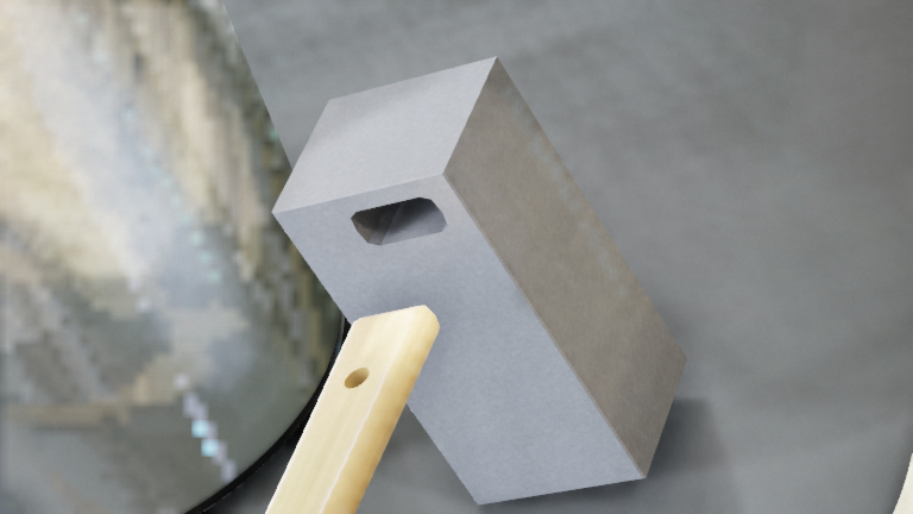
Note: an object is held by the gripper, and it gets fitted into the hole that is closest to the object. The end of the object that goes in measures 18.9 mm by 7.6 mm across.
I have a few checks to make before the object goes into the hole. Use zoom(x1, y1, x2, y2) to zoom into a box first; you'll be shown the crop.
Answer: zoom(230, 24, 720, 514)
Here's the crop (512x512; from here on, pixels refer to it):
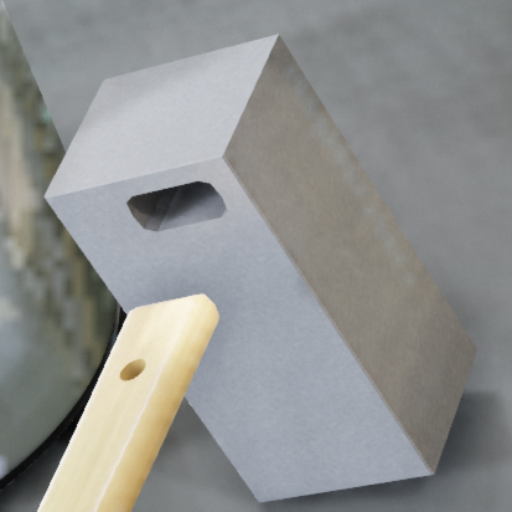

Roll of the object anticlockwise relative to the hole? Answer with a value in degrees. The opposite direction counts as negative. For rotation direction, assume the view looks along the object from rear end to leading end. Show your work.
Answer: Across its leading end, its midline runs from [168, 296] to [185, 321]
Matched to the hole, that would run from [168, 296] to [185, 321]
So it's rolled about 0°
=> 0

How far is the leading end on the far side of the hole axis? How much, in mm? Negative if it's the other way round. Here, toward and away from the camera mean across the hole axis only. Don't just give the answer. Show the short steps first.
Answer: Leading end at [176, 309], hole at [177, 206]
Gap along the axis ≈ 14.0 mm
Pushed straight in, it lands at [199, 259]
Its miss has a component of 38.1 px further from the camera
Scale that way ≈ 3.54 px/mm
Offset = 38.1 / 3.54 = 10.8 mm
=> 10.8
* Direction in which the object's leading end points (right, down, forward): [0.31, -0.67, 0.68]
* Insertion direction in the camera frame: [0.30, -0.67, 0.68]
